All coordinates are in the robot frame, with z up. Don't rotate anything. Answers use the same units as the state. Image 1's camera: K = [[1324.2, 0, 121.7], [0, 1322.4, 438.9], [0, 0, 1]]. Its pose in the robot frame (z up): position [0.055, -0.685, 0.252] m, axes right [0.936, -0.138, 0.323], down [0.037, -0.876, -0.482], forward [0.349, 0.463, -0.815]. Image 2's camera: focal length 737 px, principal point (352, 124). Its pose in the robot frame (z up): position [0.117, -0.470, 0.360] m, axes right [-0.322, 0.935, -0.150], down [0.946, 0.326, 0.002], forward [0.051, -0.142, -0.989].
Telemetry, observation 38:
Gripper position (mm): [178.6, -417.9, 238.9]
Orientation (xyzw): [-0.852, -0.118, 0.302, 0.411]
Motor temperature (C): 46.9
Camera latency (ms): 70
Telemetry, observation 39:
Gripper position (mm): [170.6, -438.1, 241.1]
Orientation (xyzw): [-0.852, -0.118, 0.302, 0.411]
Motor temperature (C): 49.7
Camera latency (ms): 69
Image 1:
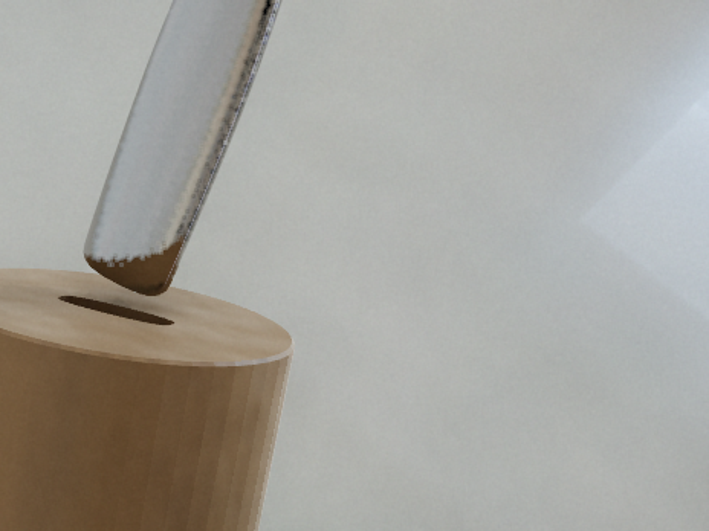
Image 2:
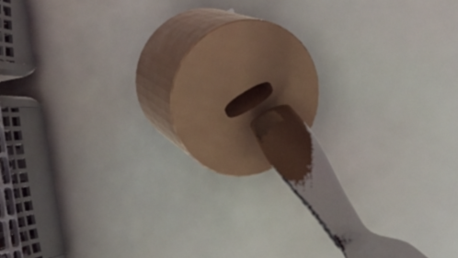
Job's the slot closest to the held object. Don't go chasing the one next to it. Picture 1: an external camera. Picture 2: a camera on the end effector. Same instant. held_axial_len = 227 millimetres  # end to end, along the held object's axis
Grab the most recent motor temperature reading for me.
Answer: 49.7 C
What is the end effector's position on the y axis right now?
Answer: -438.1
